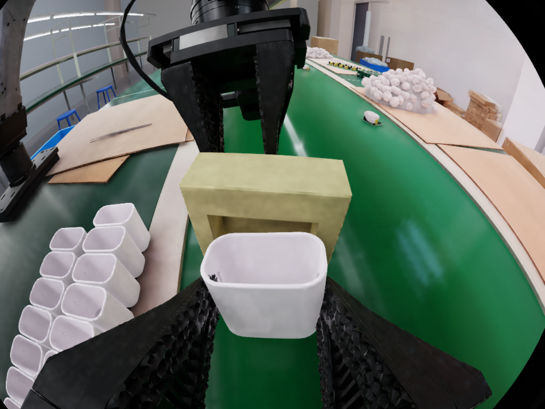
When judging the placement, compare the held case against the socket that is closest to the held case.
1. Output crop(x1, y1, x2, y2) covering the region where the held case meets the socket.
crop(130, 150, 380, 400)
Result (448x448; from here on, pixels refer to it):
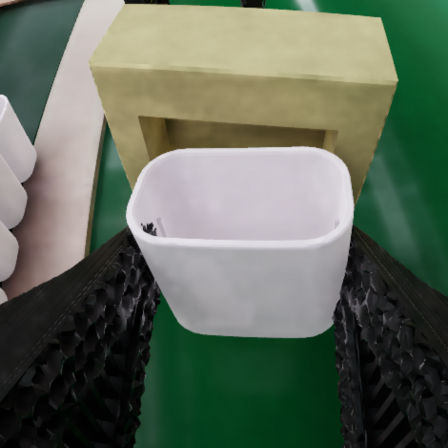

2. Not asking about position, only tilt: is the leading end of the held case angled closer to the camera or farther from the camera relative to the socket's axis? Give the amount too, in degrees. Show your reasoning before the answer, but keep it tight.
If it were straight, the held case would be seen about 59° from end-on
It's seen about 50° from end-on
Its back end leans 59 - 50 = 9° closer to the camera, so its leading end points farther from the camera
Answer: Farther, 9 degrees

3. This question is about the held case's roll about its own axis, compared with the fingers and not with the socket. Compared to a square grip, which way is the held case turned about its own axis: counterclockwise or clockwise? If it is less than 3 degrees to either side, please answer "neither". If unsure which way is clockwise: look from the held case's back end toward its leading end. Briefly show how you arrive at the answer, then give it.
Across its leading end, its midline runs from (185, 208) to (323, 208)
Square in the fingers, that would run from (183, 202) to (323, 213)
So it's rolled about 7° counterclockwise
Answer: Counterclockwise

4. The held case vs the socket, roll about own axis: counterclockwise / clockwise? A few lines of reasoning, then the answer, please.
Across its leading end, its midline runs from (185, 208) to (323, 208)
Matched to the socket, that would run from (183, 203) to (323, 213)
So it's rolled about 6° counterclockwise
Answer: Counterclockwise

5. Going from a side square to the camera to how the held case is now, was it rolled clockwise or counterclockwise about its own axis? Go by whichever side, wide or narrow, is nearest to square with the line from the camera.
Counterclockwise

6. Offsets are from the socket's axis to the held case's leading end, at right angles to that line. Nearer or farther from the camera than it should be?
farther

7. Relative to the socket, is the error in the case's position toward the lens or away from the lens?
Away from the lens

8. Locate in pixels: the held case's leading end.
(253, 209)

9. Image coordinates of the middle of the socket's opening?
(237, 180)

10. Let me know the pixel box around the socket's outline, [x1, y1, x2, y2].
[137, 115, 338, 226]

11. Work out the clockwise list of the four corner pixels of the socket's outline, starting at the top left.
(137, 115), (338, 130), (314, 226), (165, 213)

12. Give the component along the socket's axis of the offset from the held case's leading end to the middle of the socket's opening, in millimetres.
7.9 mm

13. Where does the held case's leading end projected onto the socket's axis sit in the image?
(234, 205)

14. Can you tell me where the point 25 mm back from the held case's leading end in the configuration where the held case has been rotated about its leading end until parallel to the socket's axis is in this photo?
(243, 301)

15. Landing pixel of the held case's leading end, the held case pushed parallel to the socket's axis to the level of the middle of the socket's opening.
(255, 184)

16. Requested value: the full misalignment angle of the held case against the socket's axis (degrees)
9 degrees
